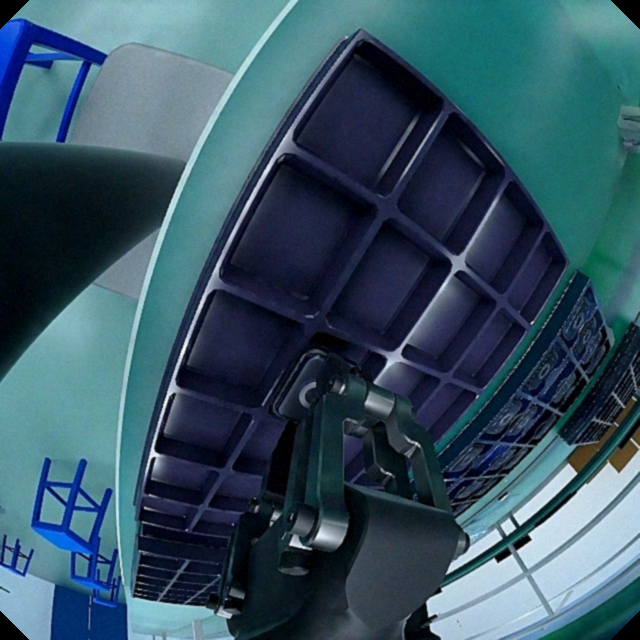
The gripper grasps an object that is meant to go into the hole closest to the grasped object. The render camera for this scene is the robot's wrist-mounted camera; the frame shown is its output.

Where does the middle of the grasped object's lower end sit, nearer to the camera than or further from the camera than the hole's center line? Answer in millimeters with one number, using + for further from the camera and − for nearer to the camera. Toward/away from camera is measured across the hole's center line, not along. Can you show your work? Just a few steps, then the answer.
Leading end at (315, 386), hole at (327, 387)
Gap along the axis ≈ 6.7 mm
Pushed straight in, it lands at (312, 379)
Its miss has a component of 12.3 px nearer to the camera
Scale that way ≈ 1.17 px/mm
Offset = 12.3 / 1.17 = 10.5 mm
=> -10.5

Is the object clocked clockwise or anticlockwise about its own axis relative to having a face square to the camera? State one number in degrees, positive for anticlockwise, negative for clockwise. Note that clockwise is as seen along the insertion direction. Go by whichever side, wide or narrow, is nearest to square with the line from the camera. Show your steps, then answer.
Across its leading end, its midline runs from (285, 373) to (343, 398)
Square to the camera, that would run from (282, 389) to (347, 382)
So it's rolled about 34° clockwise
=> -34

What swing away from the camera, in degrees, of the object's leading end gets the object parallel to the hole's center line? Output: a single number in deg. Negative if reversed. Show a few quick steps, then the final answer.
Leading end at (315, 386)
10 mm back along its center line: (316, 396)
If it were straight, that would be at (319, 397)
The difference has a component of 2.2 px nearer to the camera
At about 1.24 px/mm, that's 2.2 / 1.24 = 1.8 mm
Its tail end leans asin(1.8 / 10) = 10° that way, so its leading end points further from the camera
=> -10

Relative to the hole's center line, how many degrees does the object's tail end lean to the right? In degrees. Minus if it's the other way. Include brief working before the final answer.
Leading end at (315, 386)
10 mm back along its center line: (316, 396)
If it were straight, that would be at (319, 397)
The difference has a component of 2.1 px to the left
At about 1.77 px/mm, that's 2.1 / 1.77 = 1.2 mm
Its tail end leans asin(1.2 / 10) = 7° that way, so its leading end points to the right
=> -7

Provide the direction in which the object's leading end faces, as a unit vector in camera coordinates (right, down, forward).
[-0.07, -0.35, 0.93]

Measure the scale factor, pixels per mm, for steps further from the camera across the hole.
1.1

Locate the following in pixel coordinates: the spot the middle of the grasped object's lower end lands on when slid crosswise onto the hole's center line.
(330, 393)
